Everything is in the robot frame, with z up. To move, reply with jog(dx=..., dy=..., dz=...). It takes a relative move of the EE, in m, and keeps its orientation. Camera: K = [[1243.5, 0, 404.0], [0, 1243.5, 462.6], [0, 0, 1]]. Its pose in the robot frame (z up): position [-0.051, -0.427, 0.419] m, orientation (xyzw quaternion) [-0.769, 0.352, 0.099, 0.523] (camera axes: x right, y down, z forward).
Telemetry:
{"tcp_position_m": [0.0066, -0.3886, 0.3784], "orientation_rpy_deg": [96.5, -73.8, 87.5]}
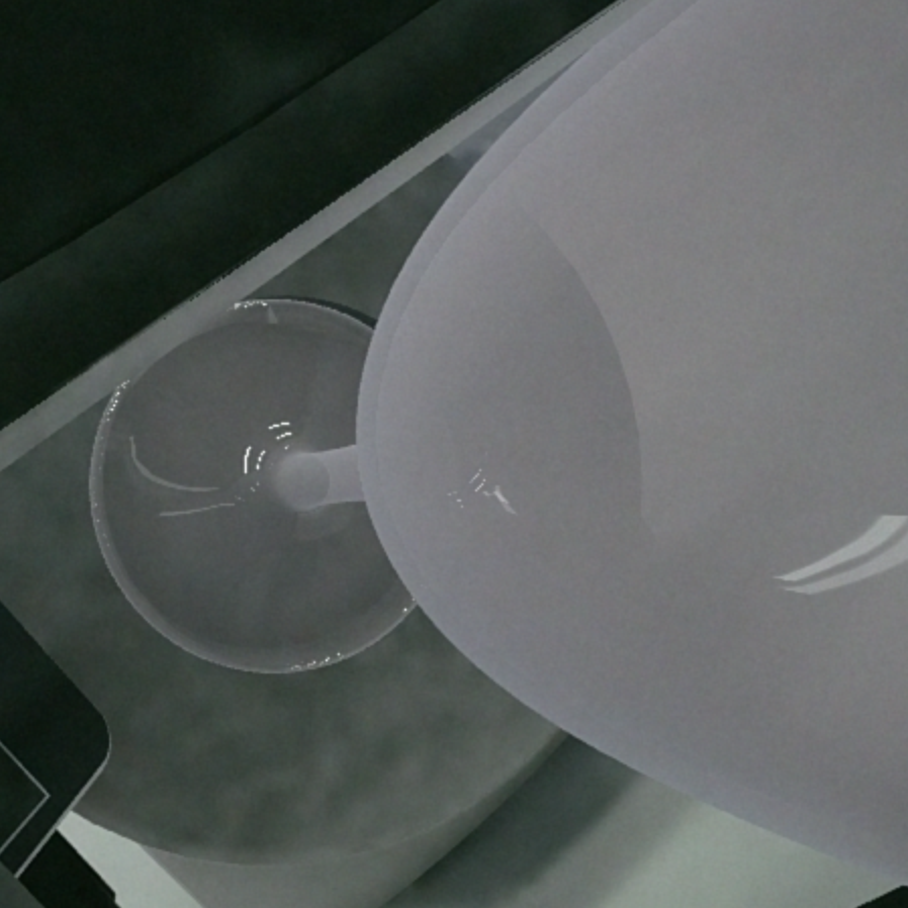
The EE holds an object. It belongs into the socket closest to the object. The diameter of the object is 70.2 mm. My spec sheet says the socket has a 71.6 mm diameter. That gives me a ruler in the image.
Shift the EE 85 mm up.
jog(dx=0.0000, dy=0.0000, dz=0.0850)

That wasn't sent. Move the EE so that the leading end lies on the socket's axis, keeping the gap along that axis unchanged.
jog(dx=0.0032, dy=-0.0005, dz=-0.0014)
